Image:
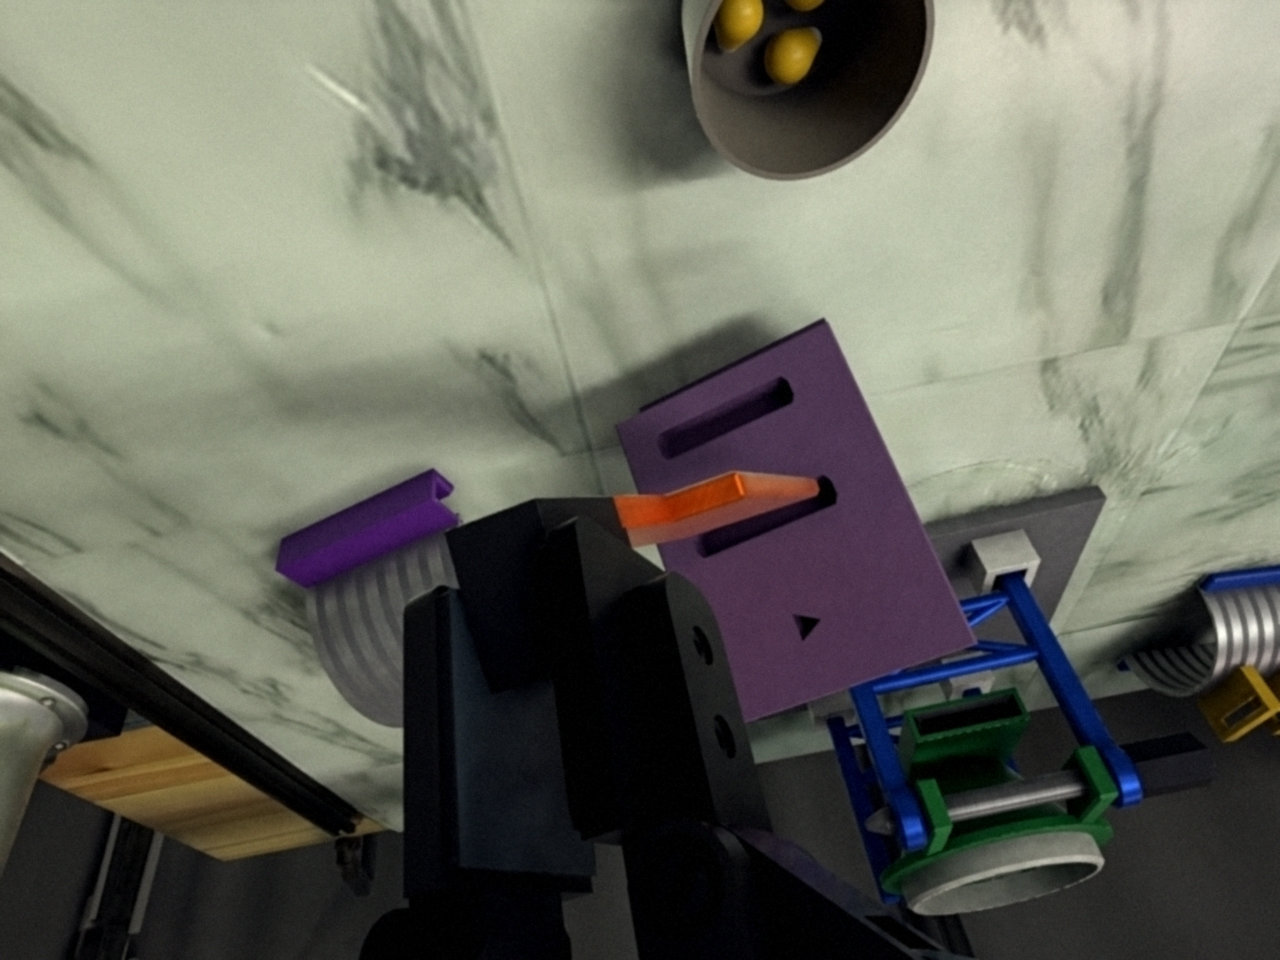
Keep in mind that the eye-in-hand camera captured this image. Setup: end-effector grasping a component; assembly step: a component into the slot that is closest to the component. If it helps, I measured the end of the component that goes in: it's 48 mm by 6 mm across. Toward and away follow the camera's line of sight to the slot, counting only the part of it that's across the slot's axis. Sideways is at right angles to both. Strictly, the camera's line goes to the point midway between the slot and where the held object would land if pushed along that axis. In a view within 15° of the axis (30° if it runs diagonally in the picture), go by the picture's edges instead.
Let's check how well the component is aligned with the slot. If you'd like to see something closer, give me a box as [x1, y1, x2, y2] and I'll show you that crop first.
[470, 250, 940, 720]
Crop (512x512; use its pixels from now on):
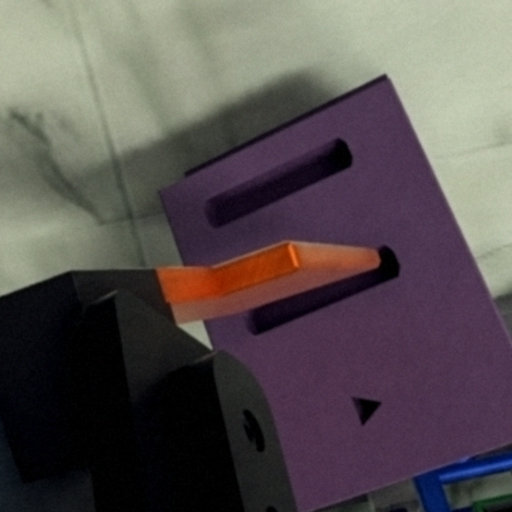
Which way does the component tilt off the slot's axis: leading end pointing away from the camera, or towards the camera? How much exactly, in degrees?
5.5 degrees away
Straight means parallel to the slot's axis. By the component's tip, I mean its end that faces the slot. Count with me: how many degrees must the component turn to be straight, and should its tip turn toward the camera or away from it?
5.5 degrees, toward the camera.
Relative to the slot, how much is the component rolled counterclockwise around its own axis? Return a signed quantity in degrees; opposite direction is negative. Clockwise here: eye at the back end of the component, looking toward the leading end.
-5.3
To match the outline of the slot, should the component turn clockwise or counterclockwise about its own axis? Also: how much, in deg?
5.3 degrees counterclockwise
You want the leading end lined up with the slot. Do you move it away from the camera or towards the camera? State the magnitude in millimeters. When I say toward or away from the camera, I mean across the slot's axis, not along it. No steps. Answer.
0.4 mm towards
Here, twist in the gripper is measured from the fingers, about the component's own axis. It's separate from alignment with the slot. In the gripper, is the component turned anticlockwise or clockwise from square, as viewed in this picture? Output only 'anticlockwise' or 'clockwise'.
clockwise
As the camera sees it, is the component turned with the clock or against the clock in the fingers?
with
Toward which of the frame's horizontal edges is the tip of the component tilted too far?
Toward the top edge
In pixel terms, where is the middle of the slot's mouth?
(318, 291)
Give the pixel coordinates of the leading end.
(302, 281)
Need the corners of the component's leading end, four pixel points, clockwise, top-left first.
(226, 296), (376, 246), (383, 265), (232, 314)
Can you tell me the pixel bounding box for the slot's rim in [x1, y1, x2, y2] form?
[239, 242, 403, 337]
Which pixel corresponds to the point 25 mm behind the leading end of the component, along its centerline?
(280, 283)
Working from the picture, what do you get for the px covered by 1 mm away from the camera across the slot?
3.1
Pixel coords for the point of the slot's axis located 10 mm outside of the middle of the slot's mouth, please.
(311, 287)
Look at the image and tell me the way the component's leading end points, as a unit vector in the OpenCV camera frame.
[0.36, 0.01, 0.93]
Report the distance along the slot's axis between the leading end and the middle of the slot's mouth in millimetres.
20.0 mm
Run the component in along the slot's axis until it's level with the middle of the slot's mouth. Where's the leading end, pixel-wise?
(317, 290)
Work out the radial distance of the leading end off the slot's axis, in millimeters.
0.4
